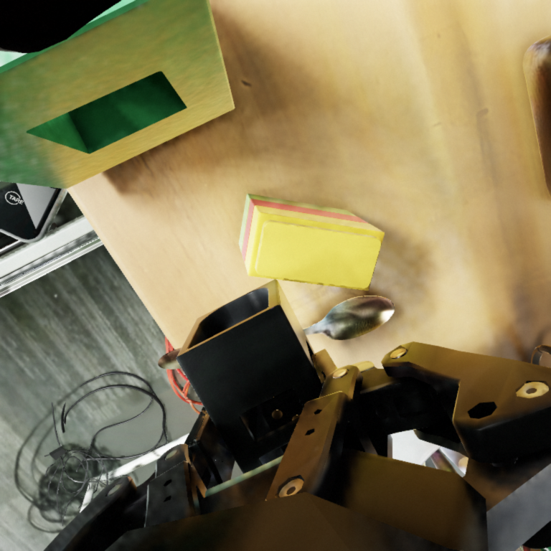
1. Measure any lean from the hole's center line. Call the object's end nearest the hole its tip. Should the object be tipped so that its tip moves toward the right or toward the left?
Its tip should move toward the right.

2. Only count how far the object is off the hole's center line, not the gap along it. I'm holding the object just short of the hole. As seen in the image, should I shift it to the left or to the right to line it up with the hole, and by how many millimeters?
To the left, 5 mm

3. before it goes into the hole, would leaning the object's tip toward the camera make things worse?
yes

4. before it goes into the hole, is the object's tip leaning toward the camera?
yes

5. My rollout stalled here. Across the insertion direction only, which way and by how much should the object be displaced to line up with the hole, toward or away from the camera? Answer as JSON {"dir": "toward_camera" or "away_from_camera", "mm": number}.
{"dir": "toward_camera", "mm": 13}
